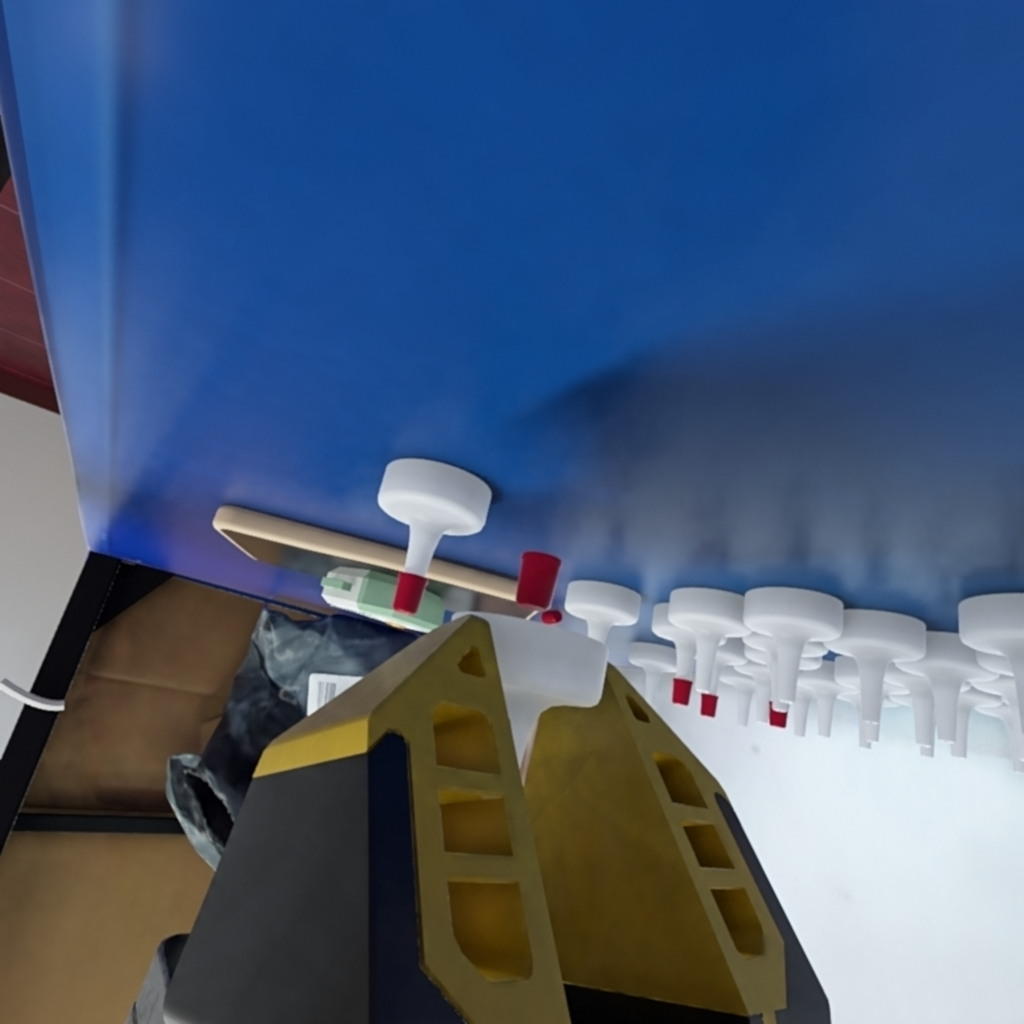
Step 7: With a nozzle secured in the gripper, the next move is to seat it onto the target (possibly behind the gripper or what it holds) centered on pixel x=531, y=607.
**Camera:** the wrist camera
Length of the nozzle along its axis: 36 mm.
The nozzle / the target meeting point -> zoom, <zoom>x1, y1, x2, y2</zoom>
<zoom>360, 490, 630, 760</zoom>
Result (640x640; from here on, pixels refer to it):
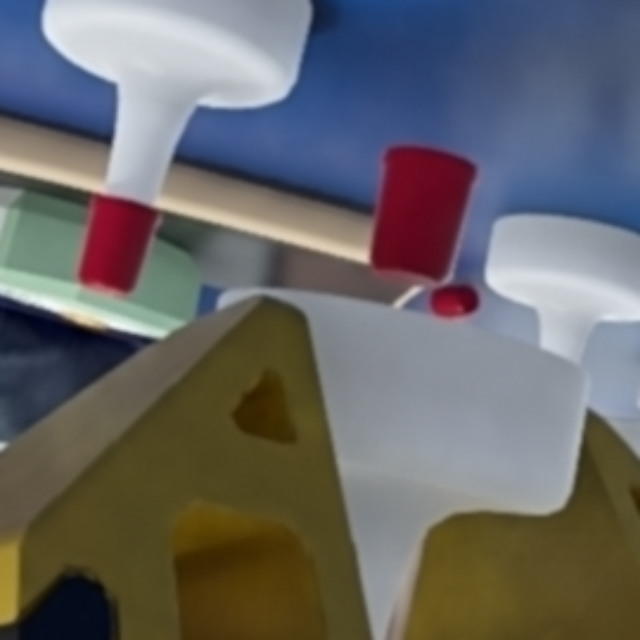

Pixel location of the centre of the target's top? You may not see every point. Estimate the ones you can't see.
(407, 279)

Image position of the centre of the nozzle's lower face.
(403, 338)

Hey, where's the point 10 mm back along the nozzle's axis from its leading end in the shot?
(378, 457)

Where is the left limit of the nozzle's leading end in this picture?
(220, 298)

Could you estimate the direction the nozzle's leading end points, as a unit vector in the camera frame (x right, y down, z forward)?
[0.22, -0.92, 0.32]

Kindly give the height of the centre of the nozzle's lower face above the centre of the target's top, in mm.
4

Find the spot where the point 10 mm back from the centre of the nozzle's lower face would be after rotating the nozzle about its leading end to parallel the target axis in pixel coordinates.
(379, 457)

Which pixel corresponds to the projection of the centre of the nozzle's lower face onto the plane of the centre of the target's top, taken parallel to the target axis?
(413, 287)

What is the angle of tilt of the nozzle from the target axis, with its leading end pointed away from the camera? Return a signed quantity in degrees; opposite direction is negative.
0

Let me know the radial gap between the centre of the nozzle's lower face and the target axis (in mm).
4
